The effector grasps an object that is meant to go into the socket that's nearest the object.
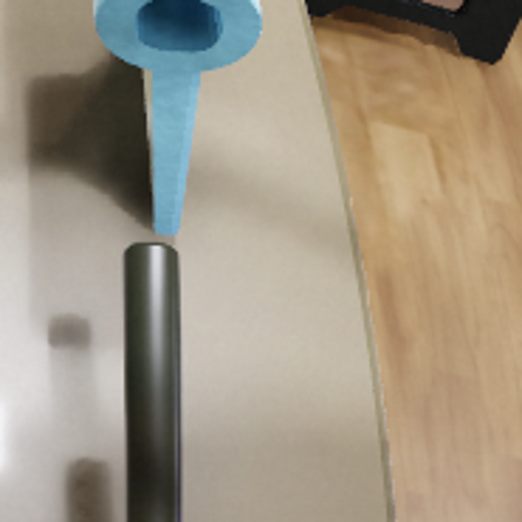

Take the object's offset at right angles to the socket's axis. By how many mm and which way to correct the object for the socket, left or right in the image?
6.4 mm right
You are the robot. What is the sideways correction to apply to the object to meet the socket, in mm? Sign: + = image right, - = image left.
+6.4 mm
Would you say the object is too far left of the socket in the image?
Yes
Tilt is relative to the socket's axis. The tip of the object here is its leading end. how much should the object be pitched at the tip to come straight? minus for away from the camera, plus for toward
-8°
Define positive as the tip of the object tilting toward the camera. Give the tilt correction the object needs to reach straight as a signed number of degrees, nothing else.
-8
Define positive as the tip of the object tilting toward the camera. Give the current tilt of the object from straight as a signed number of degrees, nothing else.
8
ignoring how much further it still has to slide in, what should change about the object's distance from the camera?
make it closer
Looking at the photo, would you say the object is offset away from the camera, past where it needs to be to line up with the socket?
Yes
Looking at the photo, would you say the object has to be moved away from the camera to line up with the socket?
No
